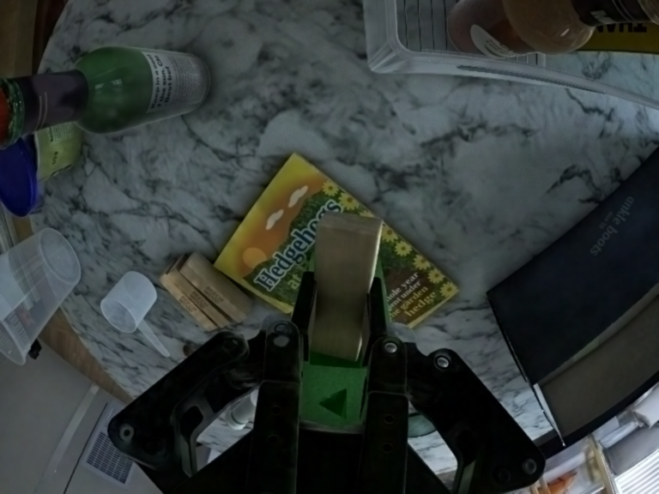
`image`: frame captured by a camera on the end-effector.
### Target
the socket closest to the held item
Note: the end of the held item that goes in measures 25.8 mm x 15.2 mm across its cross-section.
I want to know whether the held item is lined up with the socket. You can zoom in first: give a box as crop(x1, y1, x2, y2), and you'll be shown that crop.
crop(190, 150, 460, 420)
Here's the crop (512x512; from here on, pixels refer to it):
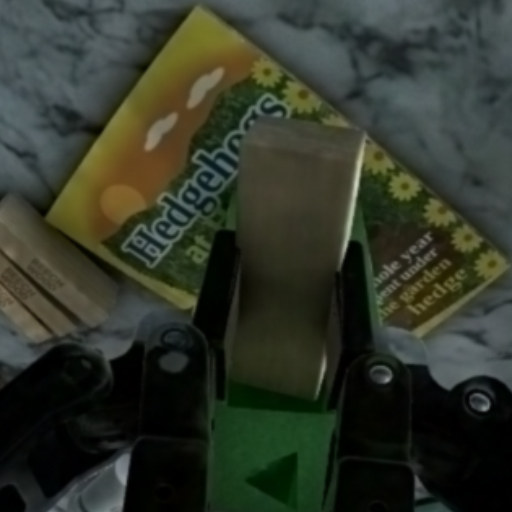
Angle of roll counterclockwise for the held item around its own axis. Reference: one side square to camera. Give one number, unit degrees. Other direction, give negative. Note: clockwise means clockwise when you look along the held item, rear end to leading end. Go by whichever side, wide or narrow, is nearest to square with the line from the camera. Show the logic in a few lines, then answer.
Across its leading end, its midline runs from (237, 364) to (321, 384)
Square to the camera, that would run from (235, 370) to (322, 377)
So it's rolled about 12° clockwise
Answer: -12
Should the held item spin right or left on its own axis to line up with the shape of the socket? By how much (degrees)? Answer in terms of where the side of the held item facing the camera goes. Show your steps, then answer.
Across its leading end, its midline runs from (237, 364) to (321, 384)
Matched to the socket, that would run from (235, 371) to (322, 376)
So it's rolled about 14° left
Answer: Right, 14°
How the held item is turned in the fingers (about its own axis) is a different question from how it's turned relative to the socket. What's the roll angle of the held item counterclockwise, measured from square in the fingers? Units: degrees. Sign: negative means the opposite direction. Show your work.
Across its leading end, its midline runs from (237, 364) to (321, 384)
Square in the fingers, that would run from (235, 371) to (322, 377)
So it's rolled about 13° clockwise
Answer: -13
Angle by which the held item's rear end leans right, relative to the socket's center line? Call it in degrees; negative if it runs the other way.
-1
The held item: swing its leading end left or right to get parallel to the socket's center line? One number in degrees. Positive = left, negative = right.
1
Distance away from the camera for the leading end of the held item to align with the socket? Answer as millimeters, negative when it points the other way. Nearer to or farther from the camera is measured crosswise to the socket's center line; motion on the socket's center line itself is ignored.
-3.1
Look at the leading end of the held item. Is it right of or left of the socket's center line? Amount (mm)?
Left, 0.5 mm
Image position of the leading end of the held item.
(279, 374)
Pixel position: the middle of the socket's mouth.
(279, 383)
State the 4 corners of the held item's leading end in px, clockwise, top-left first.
(245, 347), (326, 366), (315, 402), (229, 382)
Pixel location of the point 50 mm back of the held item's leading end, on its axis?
(290, 233)
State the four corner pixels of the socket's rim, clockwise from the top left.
(228, 353), (332, 360), (335, 414), (221, 407)
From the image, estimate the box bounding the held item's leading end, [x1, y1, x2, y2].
[229, 347, 326, 402]
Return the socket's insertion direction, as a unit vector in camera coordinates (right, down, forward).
[-0.06, 0.87, 0.49]
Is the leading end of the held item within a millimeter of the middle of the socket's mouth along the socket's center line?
Yes
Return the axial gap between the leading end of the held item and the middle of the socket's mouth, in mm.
0.5 mm
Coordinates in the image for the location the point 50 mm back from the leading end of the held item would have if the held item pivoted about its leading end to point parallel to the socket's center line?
(294, 233)
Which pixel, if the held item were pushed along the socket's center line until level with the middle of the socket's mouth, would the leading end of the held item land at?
(278, 375)
